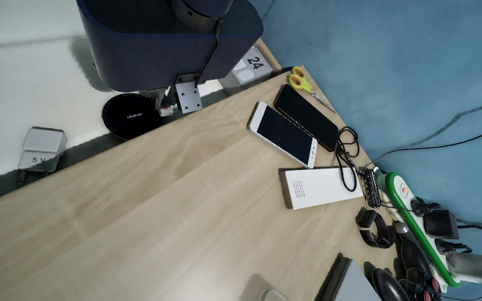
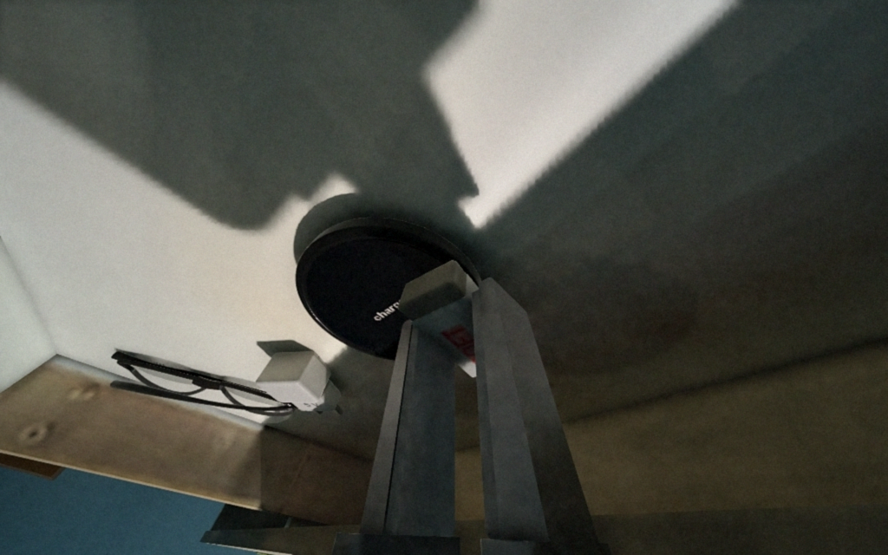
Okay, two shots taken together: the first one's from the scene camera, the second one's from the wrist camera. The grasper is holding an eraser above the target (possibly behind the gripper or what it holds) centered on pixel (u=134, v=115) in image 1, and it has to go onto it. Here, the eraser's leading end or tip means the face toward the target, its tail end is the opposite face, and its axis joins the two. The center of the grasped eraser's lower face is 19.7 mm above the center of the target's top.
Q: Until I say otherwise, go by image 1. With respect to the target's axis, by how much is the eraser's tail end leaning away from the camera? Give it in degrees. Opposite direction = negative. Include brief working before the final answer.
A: Leading end at (162, 106)
10 mm back along its center line: (162, 102)
If it were straight, that would be at (162, 102)
The difference has a component of 0.3 px further from the camera
At about 0.52 px/mm, that's 0.3 / 0.52 = 0.6 mm
Its tail end leans asin(0.6 / 10) = 3° that way, so its leading end points nearer to the camera
So: +3
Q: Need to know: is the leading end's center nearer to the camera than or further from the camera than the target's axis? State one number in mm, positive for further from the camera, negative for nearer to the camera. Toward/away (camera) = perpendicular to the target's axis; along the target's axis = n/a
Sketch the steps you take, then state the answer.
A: Image 1: leading end at (162, 106), target at (134, 115)
Image 2: leading end at (463, 311), target at (389, 310)
Let g be the gap along the axis, d the offset away from image 1's camera, and s the offset to the right in image 1
s ≈ 39.7 mm
In image 1 it looks 18.1 mm out along the axis: 0.47 g + 0.87 d - 0.1 s = 18.1
In image 2 it looks -7.3 mm out along the axis: 0.77 g - 0.52 d - 0.38 s = -7.3
Solving: g = 20.0 mm, d = 14.6 mm
So: +14.6
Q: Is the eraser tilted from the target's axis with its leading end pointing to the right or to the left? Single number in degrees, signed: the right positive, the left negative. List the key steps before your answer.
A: Leading end at (162, 106)
10 mm back along its center line: (162, 102)
If it were straight, that would be at (162, 102)
The difference has a component of 0.2 px to the right
At about 0.66 px/mm, that's 0.2 / 0.66 = 0.3 mm
Its tail end leans asin(0.3 / 10) = 2° that way, so its leading end points to the left
So: -2
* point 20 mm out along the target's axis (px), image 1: (134, 109)
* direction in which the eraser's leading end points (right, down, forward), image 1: [-0.47, 0.38, 0.80]
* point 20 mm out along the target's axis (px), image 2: (376, 346)
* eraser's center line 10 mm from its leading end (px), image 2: (462, 334)
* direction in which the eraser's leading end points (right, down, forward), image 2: [0.10, -0.59, 0.80]
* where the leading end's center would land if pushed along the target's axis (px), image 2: (466, 274)
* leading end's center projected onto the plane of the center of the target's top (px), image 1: (161, 111)
